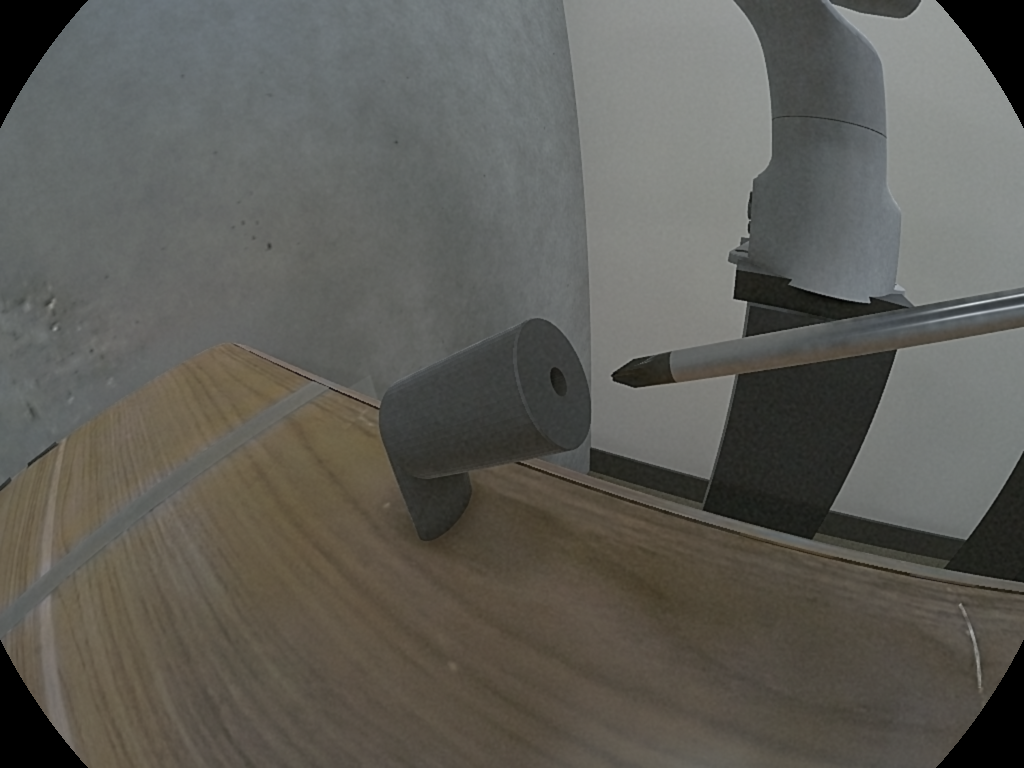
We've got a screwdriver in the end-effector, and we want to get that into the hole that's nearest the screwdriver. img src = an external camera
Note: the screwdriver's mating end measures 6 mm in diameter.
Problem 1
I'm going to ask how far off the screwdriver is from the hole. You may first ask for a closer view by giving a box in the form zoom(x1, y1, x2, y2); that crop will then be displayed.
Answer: zoom(470, 280, 720, 530)
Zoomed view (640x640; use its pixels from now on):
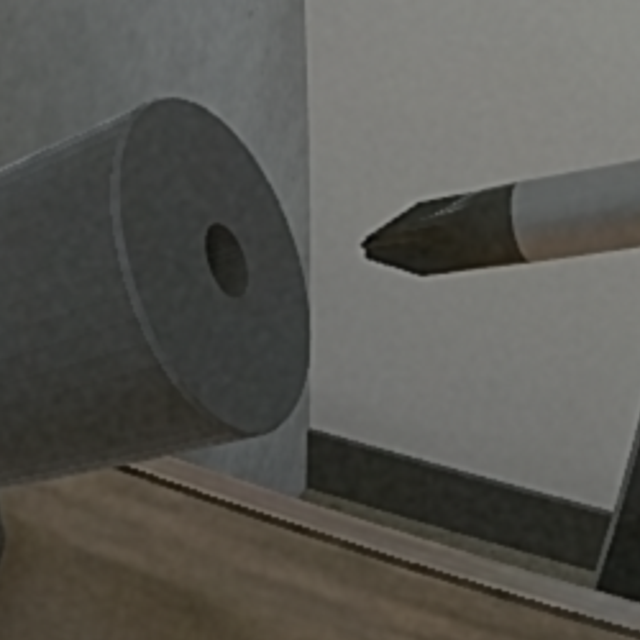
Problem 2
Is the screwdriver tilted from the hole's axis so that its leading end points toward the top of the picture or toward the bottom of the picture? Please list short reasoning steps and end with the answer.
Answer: Leading end at [366, 247]
10 mm back along its center line: [478, 229]
If it were straight, that would be at [481, 210]
The difference has a component of 17.0 px toward the bottom of the picture
At about 13.3 px/mm, that's 17.0 / 13.3 = 1.3 mm
Its rear end leans asin(1.3 / 10) = 7° that way, so its leading end points toward the top of the picture
So: Up
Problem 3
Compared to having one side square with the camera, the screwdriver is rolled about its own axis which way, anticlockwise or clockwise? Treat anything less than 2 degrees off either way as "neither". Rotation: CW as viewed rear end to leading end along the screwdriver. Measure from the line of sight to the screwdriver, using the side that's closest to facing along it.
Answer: Anticlockwise
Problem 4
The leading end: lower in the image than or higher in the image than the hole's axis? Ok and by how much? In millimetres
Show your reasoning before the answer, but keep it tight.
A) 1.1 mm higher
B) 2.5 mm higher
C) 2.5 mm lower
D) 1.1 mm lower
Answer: Leading end at [366, 247], hole at [227, 260]
Gap along the axis ≈ 11.9 mm
Pushed straight in, it lands at [240, 287]
Its miss has a component of 29.9 px toward the bottom of the picture
Scale that way ≈ 11.8 px/mm
Offset = 29.9 / 11.8 = 2.5 mm
So: C
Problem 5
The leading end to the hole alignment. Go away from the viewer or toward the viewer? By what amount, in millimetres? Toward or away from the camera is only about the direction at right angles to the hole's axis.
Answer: Toward, 0.8 mm
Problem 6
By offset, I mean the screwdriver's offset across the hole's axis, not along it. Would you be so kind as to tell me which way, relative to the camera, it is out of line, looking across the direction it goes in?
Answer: Away from the camera
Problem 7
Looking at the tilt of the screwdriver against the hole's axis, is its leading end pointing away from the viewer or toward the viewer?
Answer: Away
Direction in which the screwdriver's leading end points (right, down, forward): [-0.70, 0.12, 0.70]
